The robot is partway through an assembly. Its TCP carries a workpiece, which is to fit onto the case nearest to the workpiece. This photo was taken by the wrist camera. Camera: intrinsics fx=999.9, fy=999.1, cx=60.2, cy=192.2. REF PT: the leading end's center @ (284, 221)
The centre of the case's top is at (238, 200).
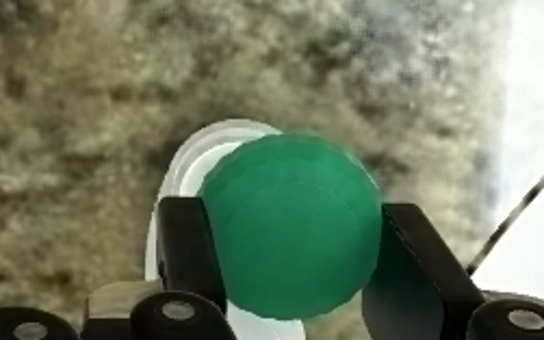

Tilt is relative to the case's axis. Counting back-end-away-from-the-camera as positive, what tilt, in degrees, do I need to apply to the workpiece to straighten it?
-6.5 degrees
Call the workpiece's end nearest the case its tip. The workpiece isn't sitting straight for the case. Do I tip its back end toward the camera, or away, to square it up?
Toward
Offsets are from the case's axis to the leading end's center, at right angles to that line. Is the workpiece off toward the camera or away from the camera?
toward the camera
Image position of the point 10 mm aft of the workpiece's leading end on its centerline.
(291, 245)
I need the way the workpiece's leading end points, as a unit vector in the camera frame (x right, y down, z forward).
[0.10, -0.36, 0.93]
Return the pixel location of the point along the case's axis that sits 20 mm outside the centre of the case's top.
(242, 230)
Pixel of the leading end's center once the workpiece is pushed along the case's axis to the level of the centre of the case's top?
(273, 178)
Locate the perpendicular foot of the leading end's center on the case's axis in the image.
(243, 246)
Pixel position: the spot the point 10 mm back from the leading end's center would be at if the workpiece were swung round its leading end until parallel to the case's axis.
(289, 238)
